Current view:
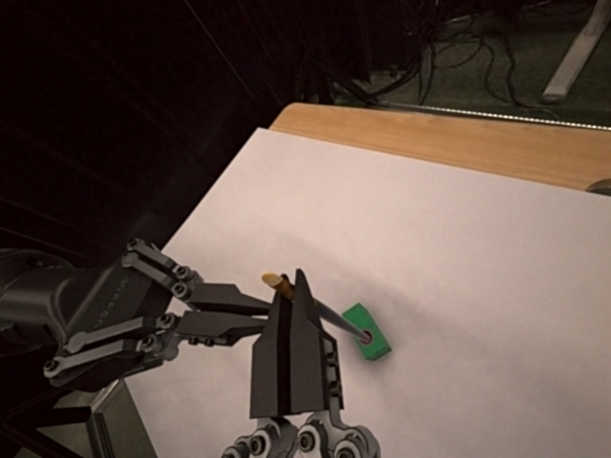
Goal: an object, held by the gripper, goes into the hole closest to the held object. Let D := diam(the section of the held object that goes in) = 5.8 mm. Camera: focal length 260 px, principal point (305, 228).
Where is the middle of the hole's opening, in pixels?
(365, 337)
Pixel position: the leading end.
(367, 339)
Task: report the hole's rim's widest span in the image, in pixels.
13
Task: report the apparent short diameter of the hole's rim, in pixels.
12
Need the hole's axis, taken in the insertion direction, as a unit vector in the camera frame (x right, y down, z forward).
[0.43, 0.46, 0.78]
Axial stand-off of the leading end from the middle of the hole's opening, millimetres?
Hard to tell from this far: about 2 to 31 mm. A closer look would help.
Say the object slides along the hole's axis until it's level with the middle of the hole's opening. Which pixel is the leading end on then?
(373, 342)
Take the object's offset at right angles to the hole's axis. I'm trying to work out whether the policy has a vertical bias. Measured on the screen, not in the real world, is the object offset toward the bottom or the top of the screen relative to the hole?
Bottom
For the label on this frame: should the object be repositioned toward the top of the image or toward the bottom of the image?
Top
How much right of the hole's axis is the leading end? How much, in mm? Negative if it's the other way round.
7
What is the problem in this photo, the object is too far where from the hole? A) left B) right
B
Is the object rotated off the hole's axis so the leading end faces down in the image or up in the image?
down
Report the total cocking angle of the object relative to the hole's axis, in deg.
3
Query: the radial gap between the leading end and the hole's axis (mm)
9
